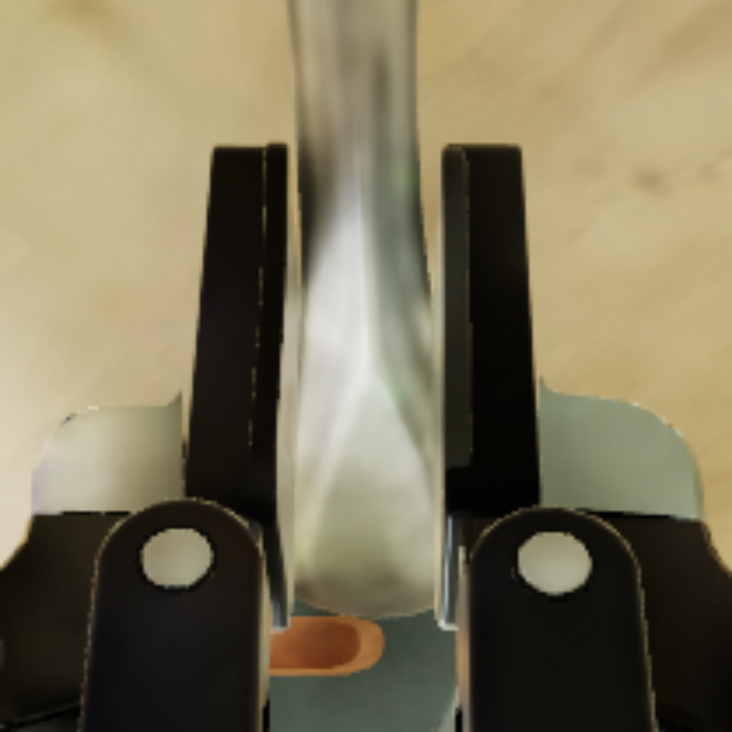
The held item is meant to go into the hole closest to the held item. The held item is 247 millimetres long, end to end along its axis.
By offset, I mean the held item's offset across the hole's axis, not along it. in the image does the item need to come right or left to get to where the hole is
left
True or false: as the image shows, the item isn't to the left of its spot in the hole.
True
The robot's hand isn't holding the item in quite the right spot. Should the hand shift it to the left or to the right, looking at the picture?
It should shift it to the left.
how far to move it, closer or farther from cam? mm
farther, 2.7 mm
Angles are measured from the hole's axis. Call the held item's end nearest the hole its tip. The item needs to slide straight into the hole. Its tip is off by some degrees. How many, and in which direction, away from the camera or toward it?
13.9 degrees, away from the camera.
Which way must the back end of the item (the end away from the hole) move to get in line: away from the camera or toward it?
Away from the camera
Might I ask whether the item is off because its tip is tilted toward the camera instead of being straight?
No
